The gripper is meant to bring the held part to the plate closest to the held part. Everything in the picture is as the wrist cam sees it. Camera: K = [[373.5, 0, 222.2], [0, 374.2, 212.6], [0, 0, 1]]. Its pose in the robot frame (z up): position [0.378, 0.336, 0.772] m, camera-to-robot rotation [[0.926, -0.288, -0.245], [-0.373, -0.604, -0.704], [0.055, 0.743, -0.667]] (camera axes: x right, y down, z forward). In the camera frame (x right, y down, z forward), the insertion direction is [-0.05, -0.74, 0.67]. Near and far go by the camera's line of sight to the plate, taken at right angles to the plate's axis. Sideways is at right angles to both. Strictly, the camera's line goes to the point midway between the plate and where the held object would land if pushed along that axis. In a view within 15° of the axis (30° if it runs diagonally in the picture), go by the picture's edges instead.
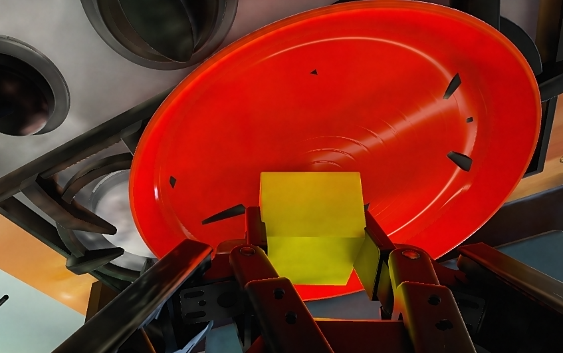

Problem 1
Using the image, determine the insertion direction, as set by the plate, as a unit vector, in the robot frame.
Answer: [0.00, 0.00, -1.00]
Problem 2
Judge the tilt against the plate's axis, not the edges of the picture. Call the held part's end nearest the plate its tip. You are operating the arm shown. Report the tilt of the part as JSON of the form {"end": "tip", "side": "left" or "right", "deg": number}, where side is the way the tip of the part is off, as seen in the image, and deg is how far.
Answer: {"end": "tip", "side": "right", "deg": 6}
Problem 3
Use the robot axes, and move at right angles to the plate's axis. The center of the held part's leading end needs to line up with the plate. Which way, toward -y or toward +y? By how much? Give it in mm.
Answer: 14.4 mm -y
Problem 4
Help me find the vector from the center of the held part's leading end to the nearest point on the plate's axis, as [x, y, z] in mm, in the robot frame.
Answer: [7.4, -14.4, 0.0]
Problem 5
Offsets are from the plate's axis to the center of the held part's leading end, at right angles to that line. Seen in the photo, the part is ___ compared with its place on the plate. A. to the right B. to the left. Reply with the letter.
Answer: B
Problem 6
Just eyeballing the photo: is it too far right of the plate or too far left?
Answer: It's too far left.
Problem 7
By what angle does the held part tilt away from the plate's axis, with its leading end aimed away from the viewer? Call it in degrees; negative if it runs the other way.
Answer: -1
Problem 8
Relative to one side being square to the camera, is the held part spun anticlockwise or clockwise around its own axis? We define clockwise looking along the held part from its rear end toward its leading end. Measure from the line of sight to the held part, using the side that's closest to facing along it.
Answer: clockwise
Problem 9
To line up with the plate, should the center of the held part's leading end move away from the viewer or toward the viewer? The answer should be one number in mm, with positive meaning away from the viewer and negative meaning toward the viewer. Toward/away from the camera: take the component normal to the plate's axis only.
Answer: +14.2
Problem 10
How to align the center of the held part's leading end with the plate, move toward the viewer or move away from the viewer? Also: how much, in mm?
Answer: 14.2 mm away
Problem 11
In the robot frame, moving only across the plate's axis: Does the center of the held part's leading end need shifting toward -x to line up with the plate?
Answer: no
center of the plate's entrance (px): [323, 207]
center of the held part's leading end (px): [304, 202]
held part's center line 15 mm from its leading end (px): [307, 229]
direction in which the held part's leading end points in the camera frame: [0.04, -0.78, 0.62]
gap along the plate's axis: 6.1 mm
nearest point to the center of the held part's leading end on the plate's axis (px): [326, 216]
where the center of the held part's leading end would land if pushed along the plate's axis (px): [301, 193]
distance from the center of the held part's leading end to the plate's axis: 16.2 mm
